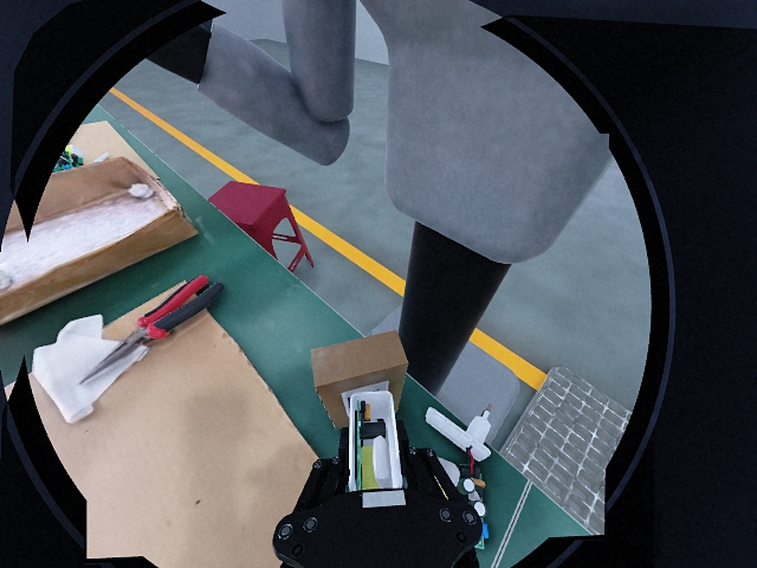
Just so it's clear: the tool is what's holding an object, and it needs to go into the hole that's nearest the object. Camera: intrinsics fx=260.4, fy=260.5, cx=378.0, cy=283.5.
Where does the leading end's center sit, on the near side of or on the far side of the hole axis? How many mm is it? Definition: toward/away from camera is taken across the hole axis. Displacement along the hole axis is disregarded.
Can't tell exactly from this view: somewhere between 5.0 mm to the near side and 8.0 mm to the far side. I'd look again from closer, or from another side.
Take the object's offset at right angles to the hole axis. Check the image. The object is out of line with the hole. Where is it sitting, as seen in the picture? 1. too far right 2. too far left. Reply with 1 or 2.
1
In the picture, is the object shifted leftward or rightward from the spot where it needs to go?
It's shifted rightward.
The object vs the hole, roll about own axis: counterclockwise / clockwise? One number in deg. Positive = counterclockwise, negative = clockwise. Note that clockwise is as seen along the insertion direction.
-2
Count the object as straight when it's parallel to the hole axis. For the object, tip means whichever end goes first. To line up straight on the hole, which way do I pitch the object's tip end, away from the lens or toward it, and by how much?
Toward the lens, 12°
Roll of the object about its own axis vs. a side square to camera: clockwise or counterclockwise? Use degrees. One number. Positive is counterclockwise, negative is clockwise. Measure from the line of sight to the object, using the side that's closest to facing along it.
-1
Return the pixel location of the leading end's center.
(371, 409)
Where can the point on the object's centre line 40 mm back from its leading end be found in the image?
(374, 470)
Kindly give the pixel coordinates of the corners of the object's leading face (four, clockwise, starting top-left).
(352, 392), (389, 390), (387, 424), (355, 426)
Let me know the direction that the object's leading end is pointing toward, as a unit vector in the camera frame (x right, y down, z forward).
[-0.07, -0.62, 0.78]
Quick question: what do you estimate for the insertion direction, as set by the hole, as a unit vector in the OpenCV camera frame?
[-0.26, -0.73, 0.63]
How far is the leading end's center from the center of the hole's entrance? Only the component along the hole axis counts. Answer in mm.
7.8 mm
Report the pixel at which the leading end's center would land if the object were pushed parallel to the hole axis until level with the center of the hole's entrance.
(369, 399)
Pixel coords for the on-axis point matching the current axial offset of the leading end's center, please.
(368, 410)
